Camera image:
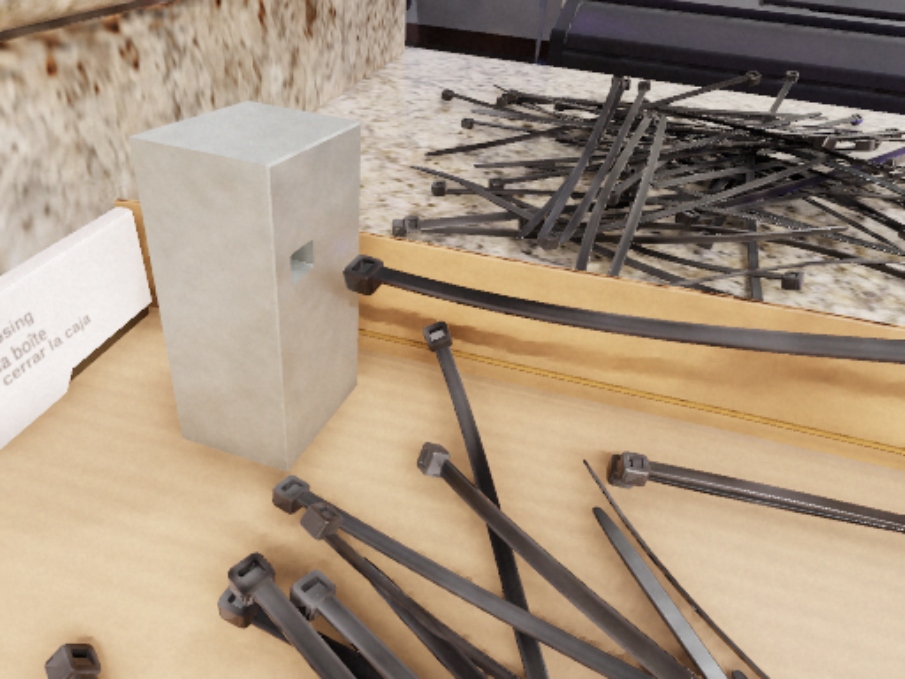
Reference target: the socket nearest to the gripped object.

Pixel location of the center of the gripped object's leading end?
(348, 271)
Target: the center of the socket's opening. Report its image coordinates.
(302, 261)
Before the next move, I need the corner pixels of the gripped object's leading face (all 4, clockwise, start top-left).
(353, 252), (357, 271), (344, 290), (339, 272)
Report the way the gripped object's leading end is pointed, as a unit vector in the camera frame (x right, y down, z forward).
[-0.94, -0.15, 0.29]
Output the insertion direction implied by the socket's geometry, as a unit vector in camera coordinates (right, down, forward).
[-0.95, -0.24, 0.22]
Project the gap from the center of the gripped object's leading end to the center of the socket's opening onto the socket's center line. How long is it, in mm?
11.3 mm
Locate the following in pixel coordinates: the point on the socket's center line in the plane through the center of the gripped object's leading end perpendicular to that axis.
(348, 272)
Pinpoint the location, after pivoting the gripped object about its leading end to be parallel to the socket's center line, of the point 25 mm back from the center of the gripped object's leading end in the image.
(456, 297)
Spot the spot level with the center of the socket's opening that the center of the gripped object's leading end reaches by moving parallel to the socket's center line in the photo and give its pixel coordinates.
(303, 260)
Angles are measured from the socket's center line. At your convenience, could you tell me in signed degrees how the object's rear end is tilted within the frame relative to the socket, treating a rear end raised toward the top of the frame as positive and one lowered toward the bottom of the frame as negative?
+5°
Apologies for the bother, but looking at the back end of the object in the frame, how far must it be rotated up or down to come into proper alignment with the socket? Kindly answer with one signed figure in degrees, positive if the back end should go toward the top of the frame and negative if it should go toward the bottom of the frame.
-5°
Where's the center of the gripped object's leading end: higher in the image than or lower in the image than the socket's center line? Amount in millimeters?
0.3 mm higher
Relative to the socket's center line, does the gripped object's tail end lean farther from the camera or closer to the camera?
closer
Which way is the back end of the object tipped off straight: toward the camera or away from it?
The back end is tipped toward the camera.
